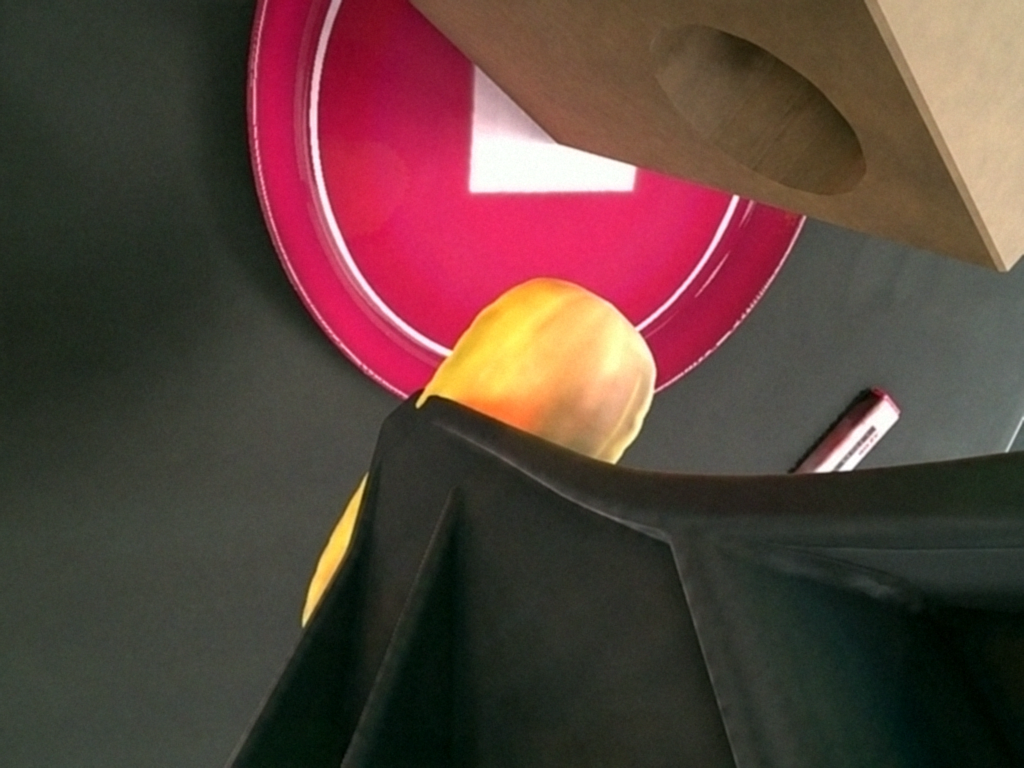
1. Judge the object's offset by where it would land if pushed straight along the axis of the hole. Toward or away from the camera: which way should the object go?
Toward the camera
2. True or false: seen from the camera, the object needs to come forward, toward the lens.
True
